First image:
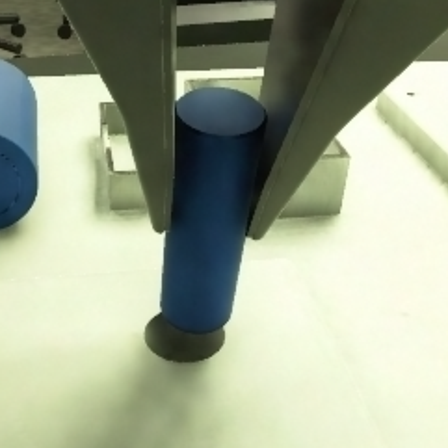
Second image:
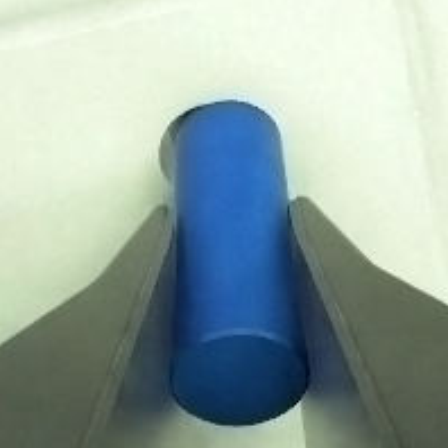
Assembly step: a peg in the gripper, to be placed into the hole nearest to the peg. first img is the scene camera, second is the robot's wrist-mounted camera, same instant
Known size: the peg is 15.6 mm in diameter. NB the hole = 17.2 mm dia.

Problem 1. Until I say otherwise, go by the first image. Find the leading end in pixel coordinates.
(196, 307)
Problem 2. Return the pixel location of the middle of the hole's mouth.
(184, 333)
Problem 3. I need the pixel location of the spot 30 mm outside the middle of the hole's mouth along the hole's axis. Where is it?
(188, 215)
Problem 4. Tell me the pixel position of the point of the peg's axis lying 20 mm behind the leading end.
(204, 239)
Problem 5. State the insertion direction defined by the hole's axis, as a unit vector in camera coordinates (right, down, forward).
[-0.02, 0.81, 0.59]
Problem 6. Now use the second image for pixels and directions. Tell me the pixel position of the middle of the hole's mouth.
(215, 157)
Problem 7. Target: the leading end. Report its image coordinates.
(228, 144)
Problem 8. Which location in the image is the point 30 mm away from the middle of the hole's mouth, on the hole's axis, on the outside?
(205, 256)
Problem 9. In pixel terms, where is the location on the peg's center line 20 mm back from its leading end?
(232, 225)
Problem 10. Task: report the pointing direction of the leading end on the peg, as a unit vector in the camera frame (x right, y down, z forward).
[0.03, -0.40, 0.92]
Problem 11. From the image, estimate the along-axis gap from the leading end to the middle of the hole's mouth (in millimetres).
4.2
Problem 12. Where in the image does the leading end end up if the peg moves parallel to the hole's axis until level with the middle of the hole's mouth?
(229, 132)
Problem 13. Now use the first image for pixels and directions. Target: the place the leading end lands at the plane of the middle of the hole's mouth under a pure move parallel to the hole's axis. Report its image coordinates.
(195, 321)
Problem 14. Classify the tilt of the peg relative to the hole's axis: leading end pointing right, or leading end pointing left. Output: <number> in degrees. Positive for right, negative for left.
-3.0
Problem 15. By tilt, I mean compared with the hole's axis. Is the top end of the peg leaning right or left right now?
Right
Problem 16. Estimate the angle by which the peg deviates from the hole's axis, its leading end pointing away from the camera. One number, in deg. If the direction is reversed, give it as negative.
8.5
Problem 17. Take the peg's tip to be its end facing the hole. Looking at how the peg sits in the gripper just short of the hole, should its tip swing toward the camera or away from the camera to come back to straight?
Its tip should swing 8.5° toward the camera.
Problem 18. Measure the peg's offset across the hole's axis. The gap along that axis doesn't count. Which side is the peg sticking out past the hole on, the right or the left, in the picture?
right
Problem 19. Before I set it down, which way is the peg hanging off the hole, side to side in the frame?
Right
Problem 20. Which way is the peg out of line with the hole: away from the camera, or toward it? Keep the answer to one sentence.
It is out of line away from the camera.
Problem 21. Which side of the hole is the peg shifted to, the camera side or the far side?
The far side, 4.0 mm.
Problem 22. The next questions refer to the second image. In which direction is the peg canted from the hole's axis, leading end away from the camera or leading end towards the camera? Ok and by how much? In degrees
8.0 degrees towards
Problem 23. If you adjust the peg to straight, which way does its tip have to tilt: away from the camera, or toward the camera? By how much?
Away from the camera, 8.0 degrees
